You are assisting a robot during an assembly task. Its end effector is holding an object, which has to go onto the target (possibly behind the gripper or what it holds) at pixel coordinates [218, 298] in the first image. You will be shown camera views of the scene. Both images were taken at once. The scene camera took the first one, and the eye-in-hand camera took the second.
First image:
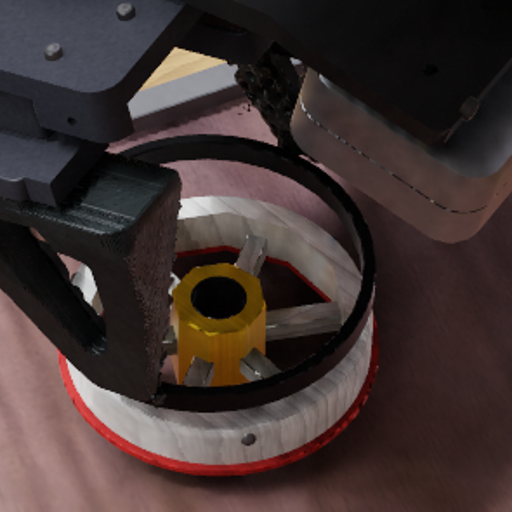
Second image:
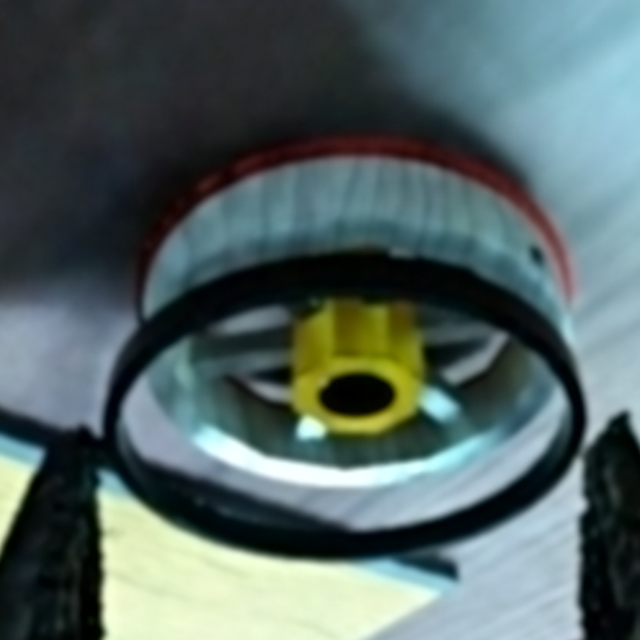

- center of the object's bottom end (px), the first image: [206, 278]
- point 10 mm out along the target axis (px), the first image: [218, 268]
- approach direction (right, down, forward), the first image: [0.01, 0.65, 0.76]
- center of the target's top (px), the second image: [358, 396]
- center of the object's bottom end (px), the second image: [344, 421]
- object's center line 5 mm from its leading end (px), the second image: [345, 449]
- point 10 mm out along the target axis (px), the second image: [360, 452]
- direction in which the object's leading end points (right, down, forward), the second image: [-0.05, -0.81, 0.59]
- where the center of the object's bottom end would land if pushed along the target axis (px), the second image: [344, 413]
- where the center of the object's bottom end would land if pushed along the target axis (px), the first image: [206, 283]
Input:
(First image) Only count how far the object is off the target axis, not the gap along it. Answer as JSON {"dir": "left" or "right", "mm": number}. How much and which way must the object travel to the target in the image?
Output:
{"dir": "right", "mm": 3}
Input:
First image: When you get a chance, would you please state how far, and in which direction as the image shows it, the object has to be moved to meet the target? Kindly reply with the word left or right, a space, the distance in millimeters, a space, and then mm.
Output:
right 3 mm
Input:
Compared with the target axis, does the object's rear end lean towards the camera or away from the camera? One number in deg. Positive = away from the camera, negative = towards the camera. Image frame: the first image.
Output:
-0.5
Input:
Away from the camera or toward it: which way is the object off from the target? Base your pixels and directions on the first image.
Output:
away
